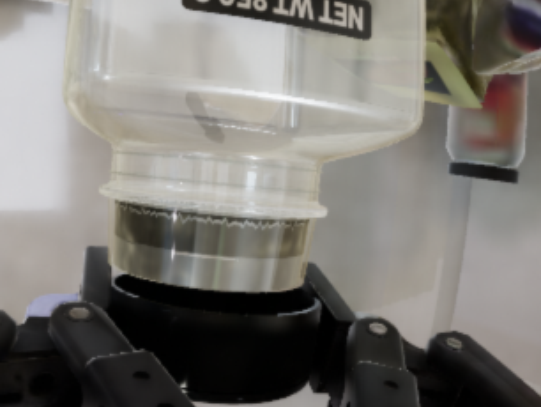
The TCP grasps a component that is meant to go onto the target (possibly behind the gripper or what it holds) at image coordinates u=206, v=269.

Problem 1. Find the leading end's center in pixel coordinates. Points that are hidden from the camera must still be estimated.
[215, 288]
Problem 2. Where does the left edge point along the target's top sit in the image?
[108, 258]
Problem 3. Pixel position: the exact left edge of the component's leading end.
[109, 277]
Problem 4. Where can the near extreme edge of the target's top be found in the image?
[202, 290]
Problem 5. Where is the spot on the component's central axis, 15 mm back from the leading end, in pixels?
[208, 345]
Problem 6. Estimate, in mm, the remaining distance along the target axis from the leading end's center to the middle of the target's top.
5.2 mm
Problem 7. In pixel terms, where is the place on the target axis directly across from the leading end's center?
[203, 290]
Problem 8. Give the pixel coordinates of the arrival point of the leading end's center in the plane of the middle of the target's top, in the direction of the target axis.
[217, 268]
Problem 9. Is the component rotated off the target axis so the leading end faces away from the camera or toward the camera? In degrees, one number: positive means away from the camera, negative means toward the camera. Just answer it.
1
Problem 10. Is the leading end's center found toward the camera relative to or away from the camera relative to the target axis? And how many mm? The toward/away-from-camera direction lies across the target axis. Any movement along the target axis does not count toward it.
Hard to tell from this view: probably between 2.0 mm toward and 9.0 mm away. A closer look or another angle would help.
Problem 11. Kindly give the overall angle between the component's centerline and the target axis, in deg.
1
